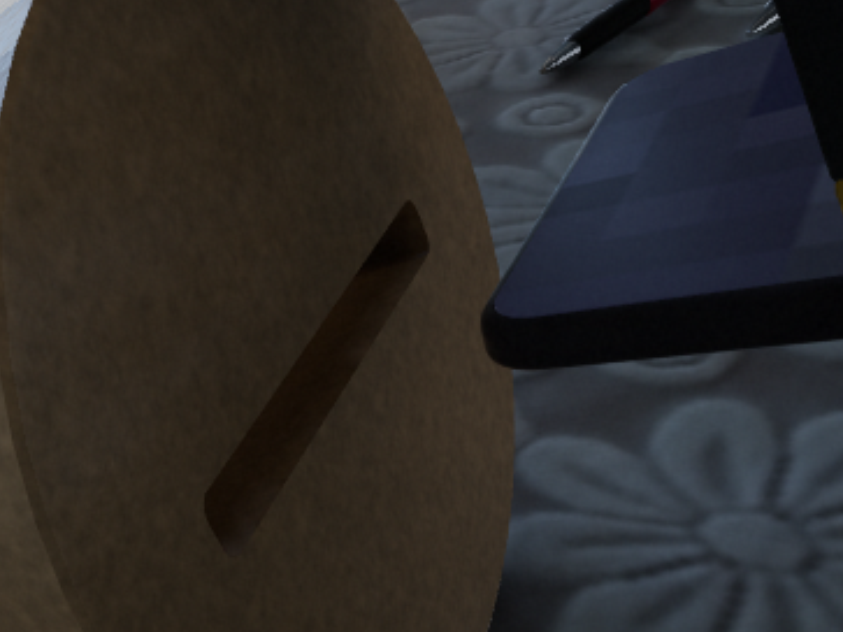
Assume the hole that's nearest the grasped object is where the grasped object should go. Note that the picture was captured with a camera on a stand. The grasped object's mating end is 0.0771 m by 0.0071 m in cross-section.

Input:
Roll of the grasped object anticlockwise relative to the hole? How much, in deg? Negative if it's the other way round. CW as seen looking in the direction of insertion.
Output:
-1.2
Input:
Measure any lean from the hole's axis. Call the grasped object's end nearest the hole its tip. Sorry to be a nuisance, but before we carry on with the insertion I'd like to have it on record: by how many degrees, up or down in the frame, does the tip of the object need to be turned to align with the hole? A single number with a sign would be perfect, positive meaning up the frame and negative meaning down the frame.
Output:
-5.7°
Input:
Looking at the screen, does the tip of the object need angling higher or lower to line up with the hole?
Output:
Lower
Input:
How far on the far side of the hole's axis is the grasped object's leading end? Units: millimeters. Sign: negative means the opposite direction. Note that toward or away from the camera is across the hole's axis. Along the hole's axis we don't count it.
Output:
+24
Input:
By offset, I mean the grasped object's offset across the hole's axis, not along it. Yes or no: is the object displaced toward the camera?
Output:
No
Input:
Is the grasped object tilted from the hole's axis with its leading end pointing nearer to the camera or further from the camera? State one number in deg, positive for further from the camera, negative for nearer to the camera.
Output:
-1.4
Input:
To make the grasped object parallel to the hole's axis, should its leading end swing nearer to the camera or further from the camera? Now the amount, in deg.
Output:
Further, 1.4°
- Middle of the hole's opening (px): (332, 357)
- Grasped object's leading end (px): (552, 209)
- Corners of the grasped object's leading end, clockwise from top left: (613, 83), (619, 124), (477, 366), (466, 320)
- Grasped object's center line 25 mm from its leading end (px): (773, 164)
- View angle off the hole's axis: 61.3°
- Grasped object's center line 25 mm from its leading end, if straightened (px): (771, 143)
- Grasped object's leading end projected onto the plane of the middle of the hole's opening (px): (393, 257)
